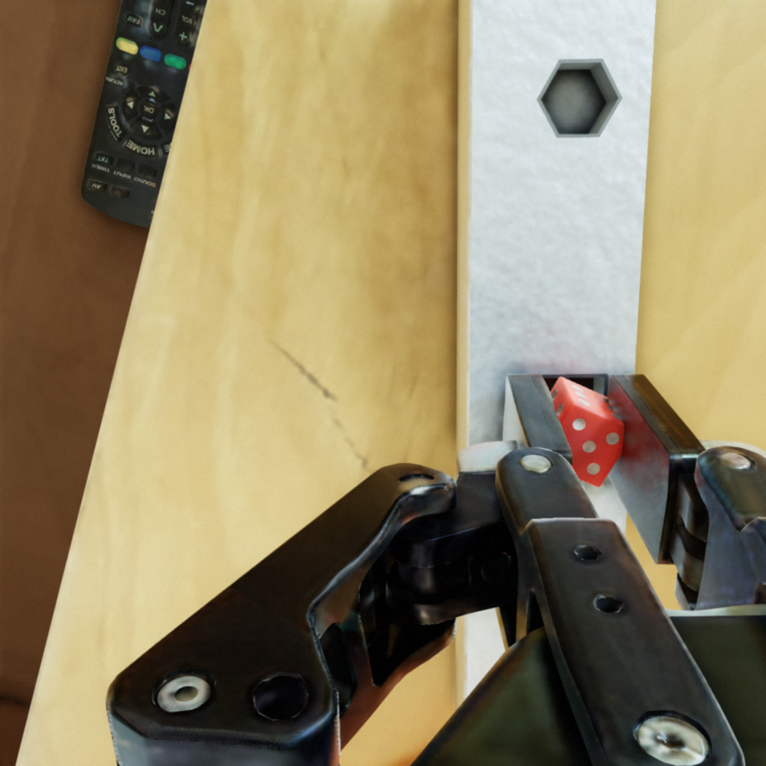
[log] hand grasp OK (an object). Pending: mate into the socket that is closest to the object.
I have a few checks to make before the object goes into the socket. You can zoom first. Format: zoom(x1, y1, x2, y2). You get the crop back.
zoom(490, 350, 620, 480)
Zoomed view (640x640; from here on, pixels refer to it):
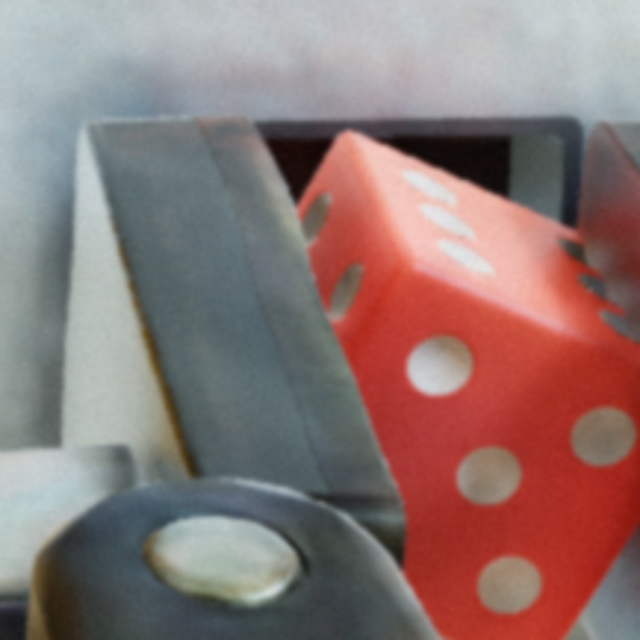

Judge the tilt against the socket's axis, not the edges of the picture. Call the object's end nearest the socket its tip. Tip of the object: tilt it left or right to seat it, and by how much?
Left by 1.7°

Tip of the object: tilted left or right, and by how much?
Right by 1.7°

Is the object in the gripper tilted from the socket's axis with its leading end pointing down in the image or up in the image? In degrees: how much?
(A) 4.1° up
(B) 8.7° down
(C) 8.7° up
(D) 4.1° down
C

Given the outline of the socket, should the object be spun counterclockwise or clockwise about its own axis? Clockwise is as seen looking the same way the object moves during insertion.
Counterclockwise

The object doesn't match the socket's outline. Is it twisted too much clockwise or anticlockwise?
clockwise

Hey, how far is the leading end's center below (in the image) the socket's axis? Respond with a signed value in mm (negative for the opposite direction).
0.0

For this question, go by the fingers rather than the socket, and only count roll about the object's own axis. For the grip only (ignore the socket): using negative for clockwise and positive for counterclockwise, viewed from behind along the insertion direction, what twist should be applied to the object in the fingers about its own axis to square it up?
25.9°

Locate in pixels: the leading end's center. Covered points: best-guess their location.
(405, 327)

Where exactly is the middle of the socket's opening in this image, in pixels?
(381, 307)

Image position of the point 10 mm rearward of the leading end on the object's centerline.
(453, 430)

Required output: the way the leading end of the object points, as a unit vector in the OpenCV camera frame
[0.03, -0.38, 0.93]

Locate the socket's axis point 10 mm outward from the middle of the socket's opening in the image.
(436, 373)

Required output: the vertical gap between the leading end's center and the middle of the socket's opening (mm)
3.1

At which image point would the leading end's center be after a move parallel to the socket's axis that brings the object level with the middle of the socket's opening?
(389, 308)
